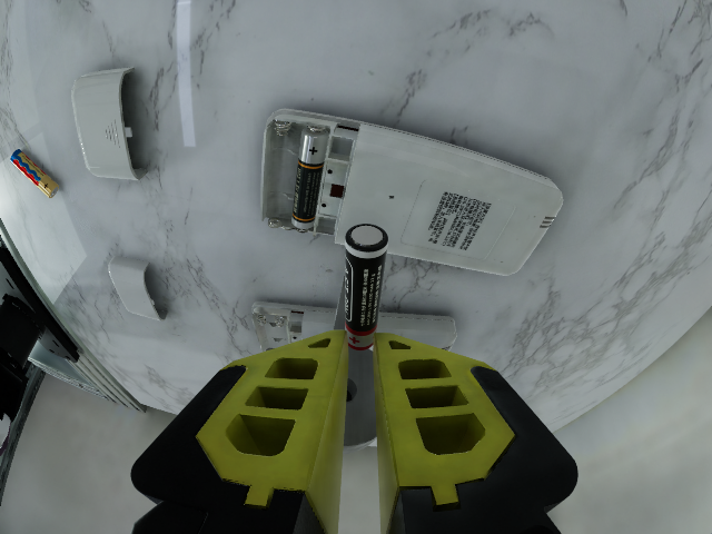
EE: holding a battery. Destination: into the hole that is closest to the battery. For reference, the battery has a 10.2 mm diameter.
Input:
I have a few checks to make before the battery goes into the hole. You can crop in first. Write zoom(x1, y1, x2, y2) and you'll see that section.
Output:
zoom(280, 220, 500, 440)
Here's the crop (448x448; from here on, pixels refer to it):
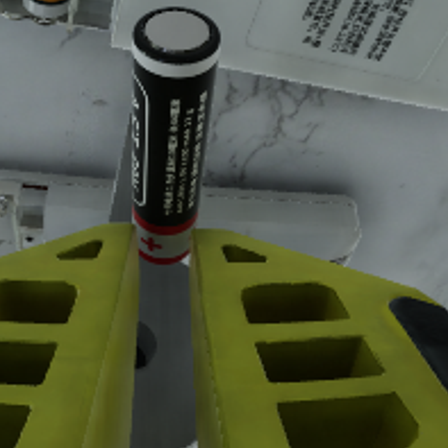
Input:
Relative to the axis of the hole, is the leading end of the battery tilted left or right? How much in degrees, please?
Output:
10° right
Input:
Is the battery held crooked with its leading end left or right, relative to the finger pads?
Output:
Left
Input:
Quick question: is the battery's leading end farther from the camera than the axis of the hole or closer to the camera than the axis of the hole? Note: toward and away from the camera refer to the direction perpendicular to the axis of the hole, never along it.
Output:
Farther
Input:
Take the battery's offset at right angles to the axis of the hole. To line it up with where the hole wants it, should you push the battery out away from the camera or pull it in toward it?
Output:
Pull in
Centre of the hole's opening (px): (128, 343)
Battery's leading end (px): (162, 243)
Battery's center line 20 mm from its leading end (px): (168, 167)
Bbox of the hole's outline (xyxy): [100, 318, 157, 369]
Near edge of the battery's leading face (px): (152, 268)
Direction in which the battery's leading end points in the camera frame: [-0.03, 0.72, 0.70]
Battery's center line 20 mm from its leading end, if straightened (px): (192, 169)
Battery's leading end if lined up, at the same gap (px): (159, 275)
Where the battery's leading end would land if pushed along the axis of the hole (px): (132, 316)
